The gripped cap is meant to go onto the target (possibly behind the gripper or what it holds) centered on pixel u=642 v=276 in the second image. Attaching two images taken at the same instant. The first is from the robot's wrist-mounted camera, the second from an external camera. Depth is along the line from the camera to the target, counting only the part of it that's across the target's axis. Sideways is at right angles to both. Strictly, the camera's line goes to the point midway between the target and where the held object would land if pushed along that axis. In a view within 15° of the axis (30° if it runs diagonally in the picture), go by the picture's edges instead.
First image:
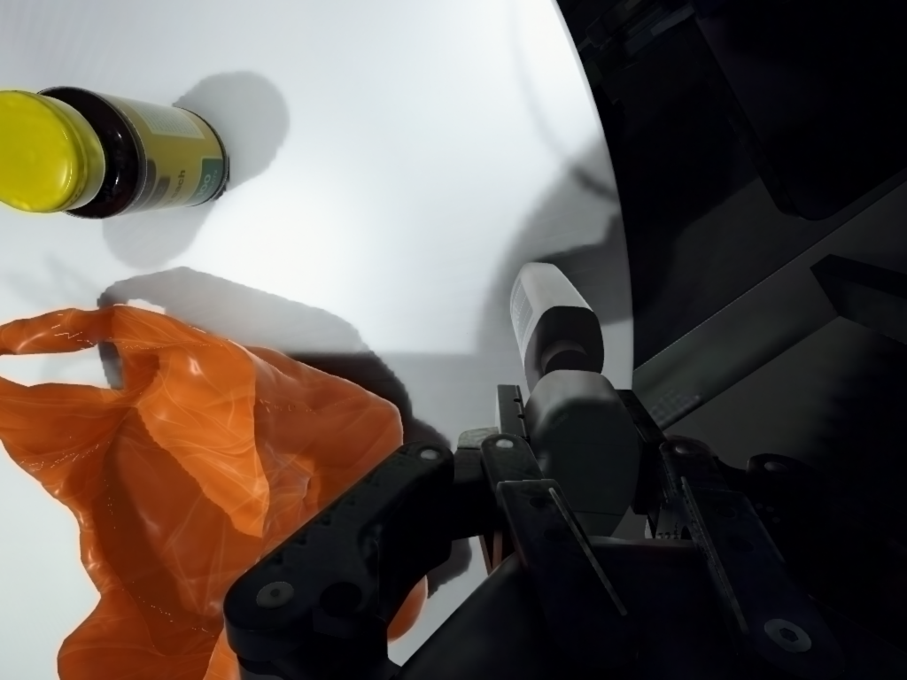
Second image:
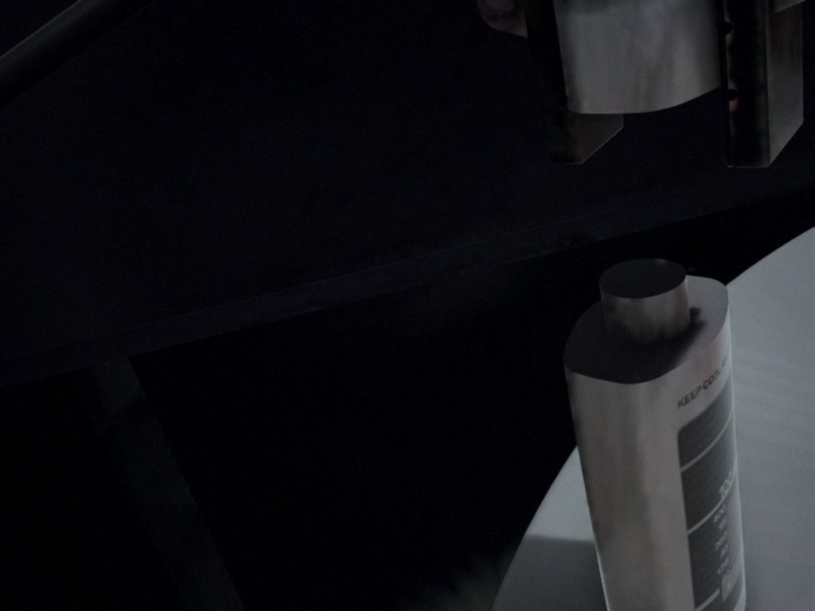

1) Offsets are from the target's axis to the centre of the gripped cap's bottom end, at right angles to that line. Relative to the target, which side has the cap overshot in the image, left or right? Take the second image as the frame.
Right
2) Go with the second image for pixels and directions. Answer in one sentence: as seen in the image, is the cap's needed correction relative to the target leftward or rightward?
Its needed correction is leftward.
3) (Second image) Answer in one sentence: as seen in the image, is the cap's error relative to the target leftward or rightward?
Its error is rightward.
